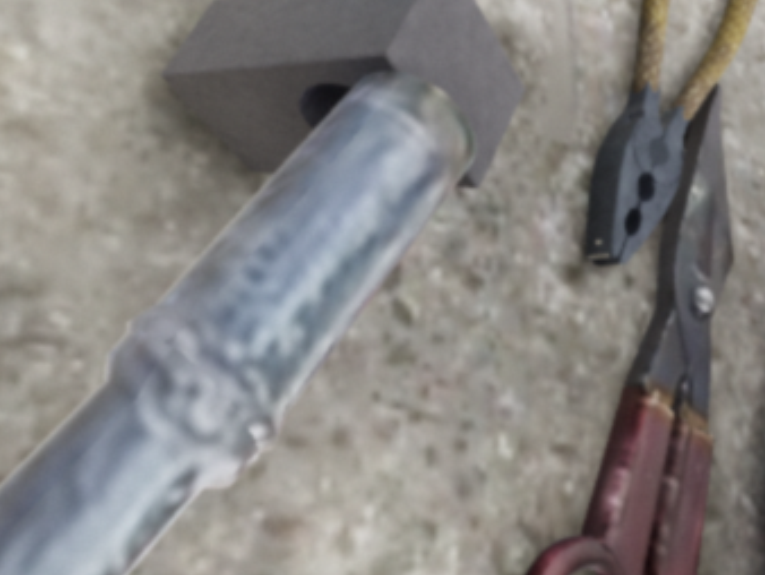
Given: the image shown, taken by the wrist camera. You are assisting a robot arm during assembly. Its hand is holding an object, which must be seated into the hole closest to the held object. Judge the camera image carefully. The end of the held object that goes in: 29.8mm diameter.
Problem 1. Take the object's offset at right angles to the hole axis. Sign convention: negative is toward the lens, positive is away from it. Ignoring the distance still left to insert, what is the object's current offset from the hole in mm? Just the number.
-17
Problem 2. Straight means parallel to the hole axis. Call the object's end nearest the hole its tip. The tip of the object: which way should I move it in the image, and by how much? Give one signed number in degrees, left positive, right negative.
9°
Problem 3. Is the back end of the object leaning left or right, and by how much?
Left, 9°
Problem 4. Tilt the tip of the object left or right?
Left
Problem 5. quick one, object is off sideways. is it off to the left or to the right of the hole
to the right
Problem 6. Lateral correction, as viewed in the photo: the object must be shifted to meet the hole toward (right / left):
Left
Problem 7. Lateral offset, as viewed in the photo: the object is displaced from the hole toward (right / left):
Right
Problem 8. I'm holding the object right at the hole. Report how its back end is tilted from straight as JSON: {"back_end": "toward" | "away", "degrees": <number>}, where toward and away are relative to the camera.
{"back_end": "toward", "degrees": 8}
